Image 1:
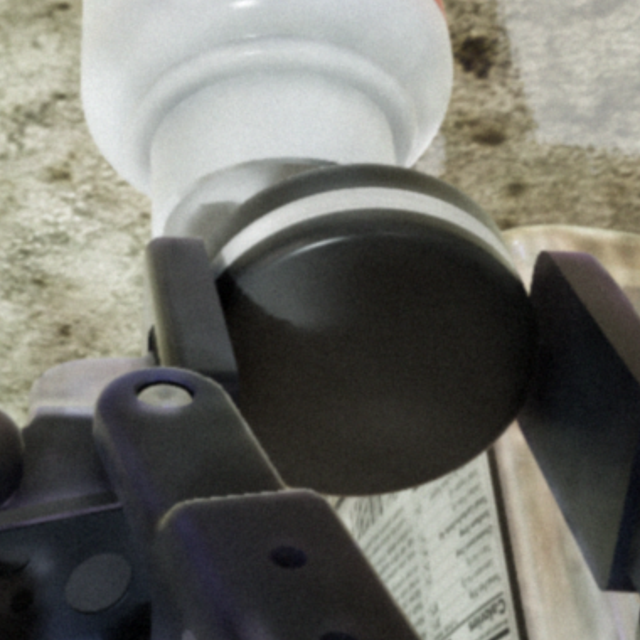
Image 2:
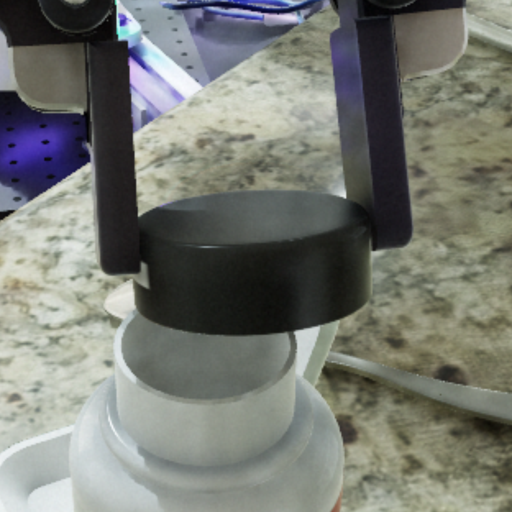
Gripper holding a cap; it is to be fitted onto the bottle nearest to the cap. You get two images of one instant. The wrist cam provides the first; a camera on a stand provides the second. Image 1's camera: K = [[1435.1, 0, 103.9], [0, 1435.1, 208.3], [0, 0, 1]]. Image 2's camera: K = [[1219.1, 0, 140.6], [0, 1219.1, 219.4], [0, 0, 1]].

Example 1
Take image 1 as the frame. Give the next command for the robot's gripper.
Tilt the cap's rear end 3° left and 20° to the far side, pivoting on its leading end. Move the cap 8.0 mm left and 1.8 mm to the near side. Then push it straight on.

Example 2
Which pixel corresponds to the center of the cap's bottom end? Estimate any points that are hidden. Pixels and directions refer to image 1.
(348, 300)

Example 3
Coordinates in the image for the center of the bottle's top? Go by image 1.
(276, 237)

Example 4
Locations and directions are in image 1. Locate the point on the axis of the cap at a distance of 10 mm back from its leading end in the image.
(359, 351)

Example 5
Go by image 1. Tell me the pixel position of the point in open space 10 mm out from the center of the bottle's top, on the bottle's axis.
(282, 303)

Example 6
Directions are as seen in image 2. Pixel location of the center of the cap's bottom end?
(252, 297)

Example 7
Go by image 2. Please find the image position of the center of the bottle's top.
(204, 343)

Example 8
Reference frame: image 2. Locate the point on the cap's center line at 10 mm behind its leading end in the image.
(249, 240)

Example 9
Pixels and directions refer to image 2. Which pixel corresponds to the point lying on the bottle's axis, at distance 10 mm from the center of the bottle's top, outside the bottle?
(204, 296)

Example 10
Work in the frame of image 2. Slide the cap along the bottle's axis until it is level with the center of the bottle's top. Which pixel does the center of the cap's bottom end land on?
(251, 339)

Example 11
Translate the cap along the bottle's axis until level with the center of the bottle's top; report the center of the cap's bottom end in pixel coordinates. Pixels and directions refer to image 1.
(341, 239)

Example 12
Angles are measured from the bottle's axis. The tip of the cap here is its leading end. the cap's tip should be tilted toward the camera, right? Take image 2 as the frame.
no

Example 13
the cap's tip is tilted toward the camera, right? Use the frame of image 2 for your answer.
yes
